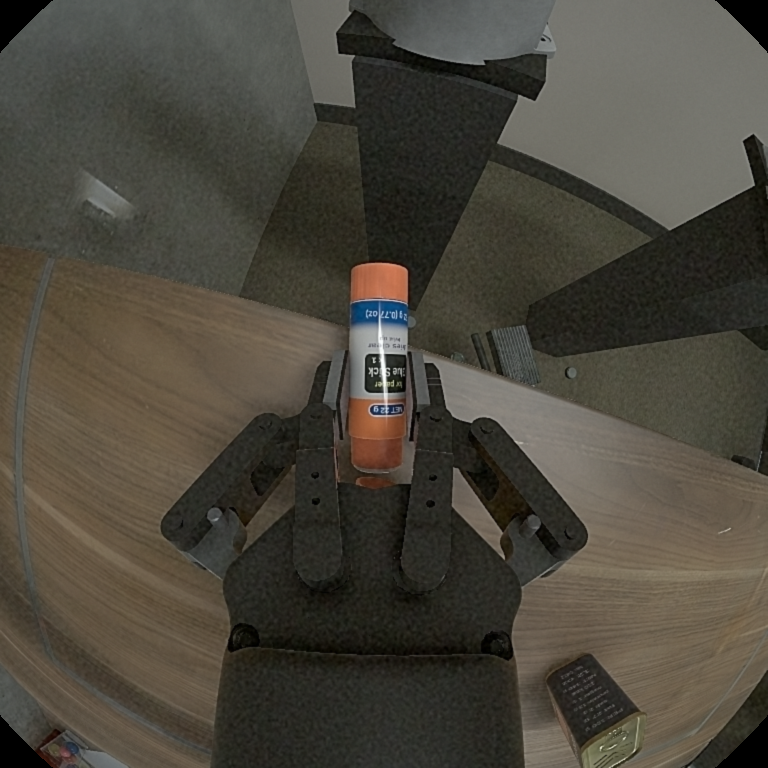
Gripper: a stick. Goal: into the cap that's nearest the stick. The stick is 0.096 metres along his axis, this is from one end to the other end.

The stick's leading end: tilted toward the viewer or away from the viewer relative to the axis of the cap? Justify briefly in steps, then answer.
If it were straight, the stick would be seen about 77° from end-on
It's seen about 73° from end-on
Its back end leans 77 - 73 = 4° toward the viewer, so its leading end points away from the viewer
So: away
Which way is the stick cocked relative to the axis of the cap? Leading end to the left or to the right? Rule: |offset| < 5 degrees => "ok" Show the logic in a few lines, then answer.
Leading end at x=376, y=466
50 mm back along its center line: x=378, y=364
If it were straight, that would be at x=398, y=366
The difference has a component of 20.6 px to the left
At about 2.09 px/mm, that's 20.6 / 2.09 = 9.9 mm
Its back end leans asin(9.9 / 50) = 11° that way, so its leading end points to the right
So: right
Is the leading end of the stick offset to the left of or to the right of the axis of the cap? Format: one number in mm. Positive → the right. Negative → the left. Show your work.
Leading end at x=376, y=466, cap at x=381, y=485
Gap along the axis ≈ 13.5 mm
Pushed straight in, it lands at x=371, y=492
Its miss has a component of 8.1 px to the left
Scale that way ≈ 1.92 px/mm
Offset = 8.1 / 1.92 = 4.2 mm
So: -4.2
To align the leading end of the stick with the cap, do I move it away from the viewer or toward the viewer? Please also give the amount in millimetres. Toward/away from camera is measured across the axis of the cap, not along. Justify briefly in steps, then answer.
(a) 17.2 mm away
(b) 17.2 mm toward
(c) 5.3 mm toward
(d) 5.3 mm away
Leading end at x=376, y=466, cap at x=381, y=485
Gap along the axis ≈ 13.5 mm
Pushed straight in, it lands at x=371, y=492
Its miss has a component of 9.3 px toward the viewer
Scale that way ≈ 0.54 px/mm
Offset = 9.3 / 0.54 = 17.2 mm
So: a
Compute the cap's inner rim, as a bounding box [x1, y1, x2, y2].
[358, 477, 403, 493]
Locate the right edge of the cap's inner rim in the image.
x=403, y=489
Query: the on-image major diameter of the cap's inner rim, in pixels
46 px
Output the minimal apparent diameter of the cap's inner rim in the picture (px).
12 px
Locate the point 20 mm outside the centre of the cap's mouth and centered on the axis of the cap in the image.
x=389, y=450
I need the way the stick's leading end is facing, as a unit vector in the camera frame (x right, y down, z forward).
[-0.01, 1.00, 0.05]
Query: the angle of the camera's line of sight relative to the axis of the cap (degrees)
74 degrees
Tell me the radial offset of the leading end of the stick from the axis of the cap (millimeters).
17.7 mm
